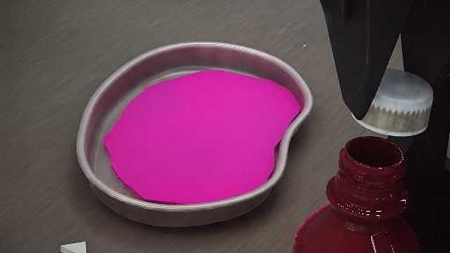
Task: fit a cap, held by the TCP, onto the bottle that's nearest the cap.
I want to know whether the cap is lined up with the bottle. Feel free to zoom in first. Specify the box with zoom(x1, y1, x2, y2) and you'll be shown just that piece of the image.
zoom(300, 70, 450, 220)
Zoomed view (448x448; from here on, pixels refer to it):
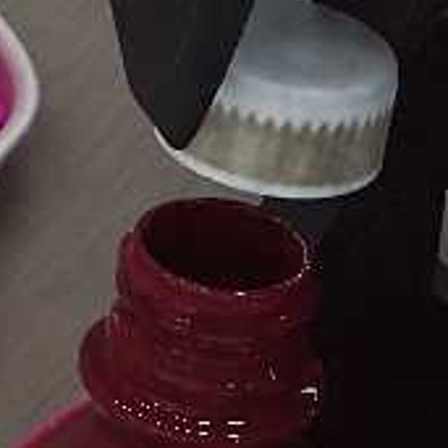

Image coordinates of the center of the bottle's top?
[223, 244]

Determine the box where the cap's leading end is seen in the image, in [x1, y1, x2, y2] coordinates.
[153, 89, 381, 200]

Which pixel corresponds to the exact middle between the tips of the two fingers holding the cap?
[245, 100]

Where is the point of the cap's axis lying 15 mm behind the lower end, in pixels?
[288, 41]

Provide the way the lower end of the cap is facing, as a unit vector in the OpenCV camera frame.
[-0.12, 0.88, 0.47]

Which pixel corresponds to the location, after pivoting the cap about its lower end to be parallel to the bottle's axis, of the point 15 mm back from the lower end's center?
[284, 43]

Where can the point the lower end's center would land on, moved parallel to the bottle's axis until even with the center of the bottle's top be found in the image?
[253, 221]

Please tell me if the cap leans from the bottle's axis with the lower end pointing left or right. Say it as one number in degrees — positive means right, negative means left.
-2

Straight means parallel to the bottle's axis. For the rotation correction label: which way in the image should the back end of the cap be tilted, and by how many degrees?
Left, 2°

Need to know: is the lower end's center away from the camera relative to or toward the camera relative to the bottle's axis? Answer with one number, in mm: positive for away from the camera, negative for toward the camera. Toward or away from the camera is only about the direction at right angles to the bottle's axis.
7.2

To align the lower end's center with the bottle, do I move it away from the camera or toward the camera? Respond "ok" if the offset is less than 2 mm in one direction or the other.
toward

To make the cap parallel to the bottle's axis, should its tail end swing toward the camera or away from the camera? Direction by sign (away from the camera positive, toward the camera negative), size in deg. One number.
-3

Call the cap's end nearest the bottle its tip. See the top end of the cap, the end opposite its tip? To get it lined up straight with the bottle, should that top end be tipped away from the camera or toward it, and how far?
Toward the camera, 3 degrees.
